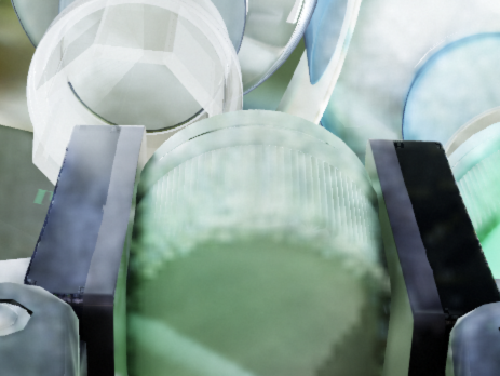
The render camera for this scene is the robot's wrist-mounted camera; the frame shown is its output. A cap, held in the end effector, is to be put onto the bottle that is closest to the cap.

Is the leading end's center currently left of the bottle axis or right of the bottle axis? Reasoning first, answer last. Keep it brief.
Leading end at (253, 219), bottle at (126, 136)
Gap along the axis ≈ 6.9 mm
Pushed straight on, it lands at (252, 189)
Its miss has a component of 130.7 px right
Scale that way ≈ 9.53 px/mm
Offset = 130.7 / 9.53 = 13.7 mm
=> Right

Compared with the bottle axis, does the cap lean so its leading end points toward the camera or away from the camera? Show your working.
If it were straight, the cap would be seen about 27° from end-on
It's seen about 32° from end-on
Its rear end leans 32 - 27 = 5° away from the camera, so its leading end points toward the camera
=> Toward

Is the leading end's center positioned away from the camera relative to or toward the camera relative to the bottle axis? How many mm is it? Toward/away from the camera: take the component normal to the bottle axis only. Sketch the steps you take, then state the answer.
Leading end at (253, 219), bottle at (126, 136)
Gap along the axis ≈ 6.9 mm
Pushed straight on, it lands at (252, 189)
Its miss has a component of 41.1 px away from the camera
Scale that way ≈ 8.71 px/mm
Offset = 41.1 / 8.71 = 4.7 mm
=> Away, 4.7 mm

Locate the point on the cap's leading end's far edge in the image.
(239, 318)

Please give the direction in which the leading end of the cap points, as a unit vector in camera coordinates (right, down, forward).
[0.03, -0.56, 0.83]

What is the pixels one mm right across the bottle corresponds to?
9.6

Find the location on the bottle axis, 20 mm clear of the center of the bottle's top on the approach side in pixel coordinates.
(107, 224)
